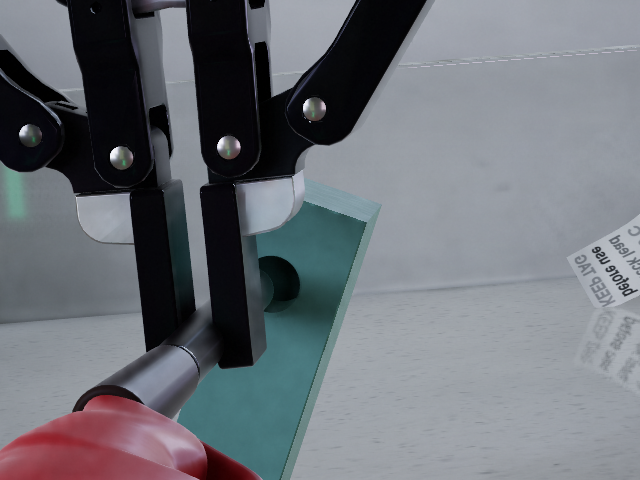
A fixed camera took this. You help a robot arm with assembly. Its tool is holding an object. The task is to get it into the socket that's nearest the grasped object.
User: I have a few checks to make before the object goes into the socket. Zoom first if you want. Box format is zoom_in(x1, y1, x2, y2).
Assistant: zoom_in(170, 210, 350, 390)
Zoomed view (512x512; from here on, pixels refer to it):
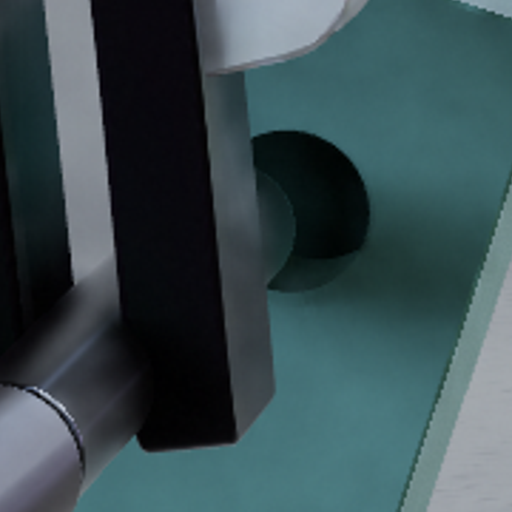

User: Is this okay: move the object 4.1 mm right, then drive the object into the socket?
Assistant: Yes. It's already straight, so go ahead.

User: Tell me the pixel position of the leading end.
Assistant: (233, 223)

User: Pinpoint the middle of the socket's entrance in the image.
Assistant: (288, 211)

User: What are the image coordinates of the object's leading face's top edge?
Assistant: (233, 160)

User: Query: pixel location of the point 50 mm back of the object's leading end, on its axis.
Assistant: (132, 326)

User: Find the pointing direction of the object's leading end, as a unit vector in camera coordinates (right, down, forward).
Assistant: [0.12, -0.13, 0.98]

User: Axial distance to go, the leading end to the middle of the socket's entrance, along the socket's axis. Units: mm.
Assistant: Can't tell exactly when looking along the axis: about 0 to 34 mm. A side view would help.

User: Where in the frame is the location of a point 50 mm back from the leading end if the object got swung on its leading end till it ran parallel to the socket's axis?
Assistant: (128, 329)
